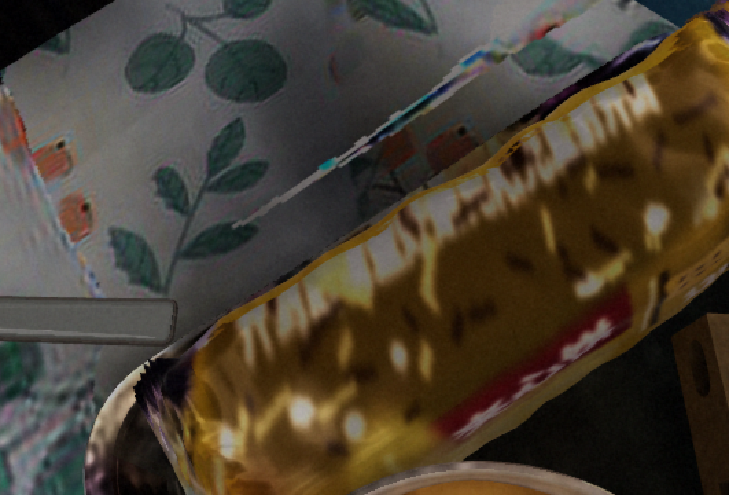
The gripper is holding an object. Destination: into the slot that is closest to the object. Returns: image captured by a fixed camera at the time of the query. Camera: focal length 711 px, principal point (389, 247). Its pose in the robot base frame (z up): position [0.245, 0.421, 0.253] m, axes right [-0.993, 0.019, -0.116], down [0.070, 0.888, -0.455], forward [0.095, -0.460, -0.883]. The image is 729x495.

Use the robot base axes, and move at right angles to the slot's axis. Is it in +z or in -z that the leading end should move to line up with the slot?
+z
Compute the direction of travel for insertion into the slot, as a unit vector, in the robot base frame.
[-0.95, 0.00, -0.30]
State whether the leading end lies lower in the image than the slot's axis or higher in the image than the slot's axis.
higher
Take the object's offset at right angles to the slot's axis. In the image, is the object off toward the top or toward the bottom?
Top
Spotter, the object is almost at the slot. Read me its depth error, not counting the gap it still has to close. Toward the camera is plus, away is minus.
-9.1 mm
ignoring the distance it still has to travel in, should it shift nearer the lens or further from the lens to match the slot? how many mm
nearer the lens, 9.1 mm
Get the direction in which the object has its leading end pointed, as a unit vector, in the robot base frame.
[-0.98, 0.02, -0.21]
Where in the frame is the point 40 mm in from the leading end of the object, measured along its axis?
(2, 316)
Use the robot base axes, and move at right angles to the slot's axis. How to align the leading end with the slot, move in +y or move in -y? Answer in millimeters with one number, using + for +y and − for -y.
8.1
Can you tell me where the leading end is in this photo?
(176, 322)
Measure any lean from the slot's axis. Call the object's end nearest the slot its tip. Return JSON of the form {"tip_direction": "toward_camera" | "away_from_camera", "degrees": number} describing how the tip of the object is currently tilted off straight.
{"tip_direction": "toward_camera", "degrees": 5}
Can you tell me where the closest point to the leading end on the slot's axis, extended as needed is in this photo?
(169, 345)
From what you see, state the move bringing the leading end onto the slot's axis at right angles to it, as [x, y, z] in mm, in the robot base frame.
[-2.0, 8.1, 6.4]
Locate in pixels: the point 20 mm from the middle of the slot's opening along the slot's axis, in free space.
(627, 365)
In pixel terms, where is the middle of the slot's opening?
(699, 368)
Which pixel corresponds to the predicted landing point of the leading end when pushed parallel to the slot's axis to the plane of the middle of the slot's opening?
(678, 346)
